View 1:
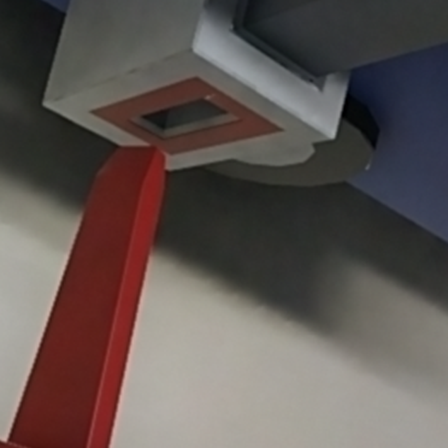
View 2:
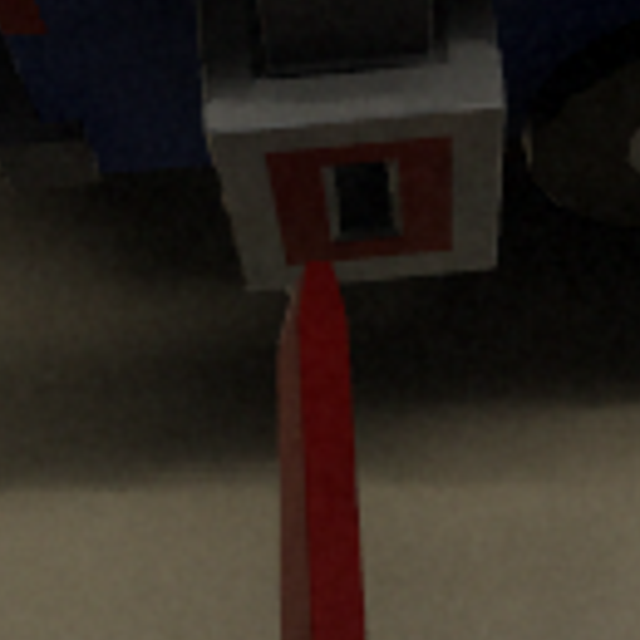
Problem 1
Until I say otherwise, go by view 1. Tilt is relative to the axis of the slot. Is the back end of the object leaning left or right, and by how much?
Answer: Left, 3°
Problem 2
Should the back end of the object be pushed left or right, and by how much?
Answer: Right, 3°
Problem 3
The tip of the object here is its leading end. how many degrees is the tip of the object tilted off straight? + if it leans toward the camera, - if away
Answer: -2°
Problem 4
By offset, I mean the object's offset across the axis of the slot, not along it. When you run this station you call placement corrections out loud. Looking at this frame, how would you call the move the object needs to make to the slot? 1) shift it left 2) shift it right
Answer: 2
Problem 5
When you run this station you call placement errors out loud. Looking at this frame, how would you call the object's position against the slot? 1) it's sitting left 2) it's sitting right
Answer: 1
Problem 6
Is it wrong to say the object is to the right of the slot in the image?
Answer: Yes
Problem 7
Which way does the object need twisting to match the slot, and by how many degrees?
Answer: Counterclockwise, 16°
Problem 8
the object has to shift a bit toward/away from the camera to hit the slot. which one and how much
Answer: away, 3 mm
